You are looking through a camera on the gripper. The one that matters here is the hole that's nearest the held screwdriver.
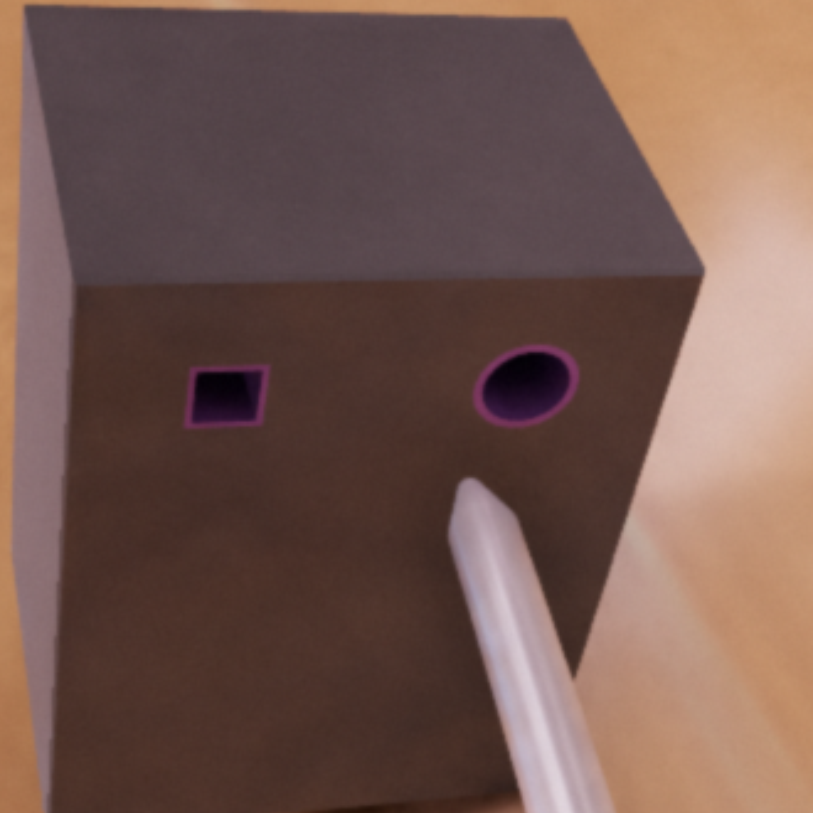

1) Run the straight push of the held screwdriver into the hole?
Not yet. Tilt the held screwdriver's back end 8° farther from the camera, pivoting on its leading end. Shift the held screwdriver 6 mm right and 4 mm farther from the camera. Then push it straight in.
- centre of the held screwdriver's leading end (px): (469, 487)
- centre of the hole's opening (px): (526, 387)
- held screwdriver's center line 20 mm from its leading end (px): (537, 706)
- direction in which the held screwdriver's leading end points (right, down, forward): [-0.17, -0.60, 0.78]
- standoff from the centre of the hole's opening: 11 mm
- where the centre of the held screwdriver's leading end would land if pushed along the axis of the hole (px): (429, 377)
